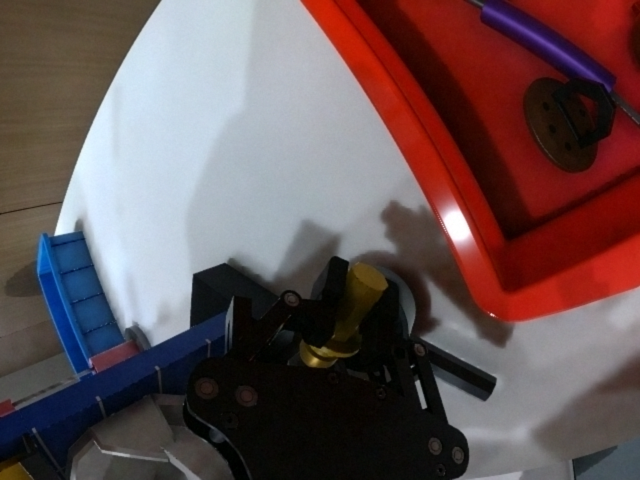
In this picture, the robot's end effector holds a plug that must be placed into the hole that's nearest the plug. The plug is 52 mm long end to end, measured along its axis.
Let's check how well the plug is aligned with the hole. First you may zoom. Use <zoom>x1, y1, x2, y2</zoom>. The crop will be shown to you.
<zoom>230, 230, 420, 420</zoom>
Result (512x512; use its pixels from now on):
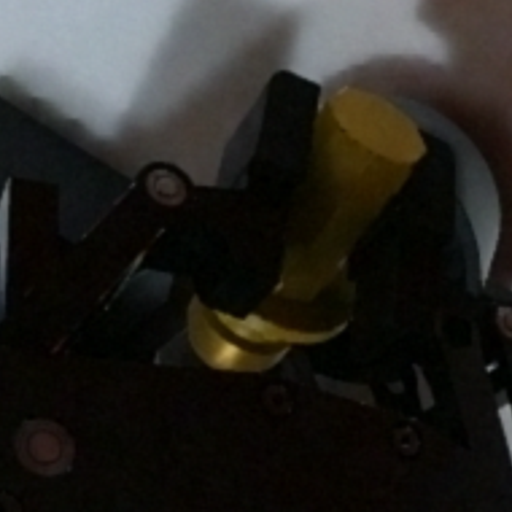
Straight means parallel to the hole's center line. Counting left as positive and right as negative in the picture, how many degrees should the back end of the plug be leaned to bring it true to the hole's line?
12°
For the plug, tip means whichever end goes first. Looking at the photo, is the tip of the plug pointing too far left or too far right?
It's pointing too far left.
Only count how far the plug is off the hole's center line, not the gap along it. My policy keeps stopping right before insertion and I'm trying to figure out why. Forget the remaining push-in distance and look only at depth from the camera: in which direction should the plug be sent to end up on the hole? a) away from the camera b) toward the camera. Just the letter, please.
a
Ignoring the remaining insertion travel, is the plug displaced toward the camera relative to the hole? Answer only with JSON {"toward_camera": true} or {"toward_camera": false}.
{"toward_camera": true}
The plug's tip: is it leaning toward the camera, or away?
away
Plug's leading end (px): [227, 341]
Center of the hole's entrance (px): [241, 376]
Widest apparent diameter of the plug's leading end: 91 px
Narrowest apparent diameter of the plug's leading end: 64 px
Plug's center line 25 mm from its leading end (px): [292, 249]
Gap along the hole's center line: 7.7 mm
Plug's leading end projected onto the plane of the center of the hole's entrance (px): [216, 371]
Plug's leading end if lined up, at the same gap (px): [253, 346]
